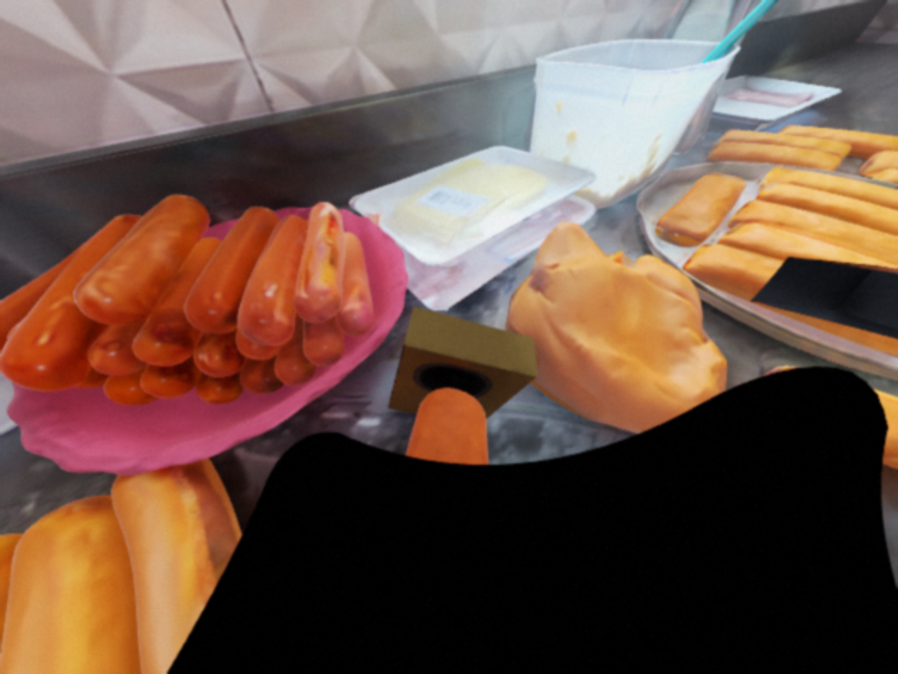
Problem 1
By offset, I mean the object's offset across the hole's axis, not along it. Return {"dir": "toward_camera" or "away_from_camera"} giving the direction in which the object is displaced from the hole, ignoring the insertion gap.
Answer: {"dir": "toward_camera"}
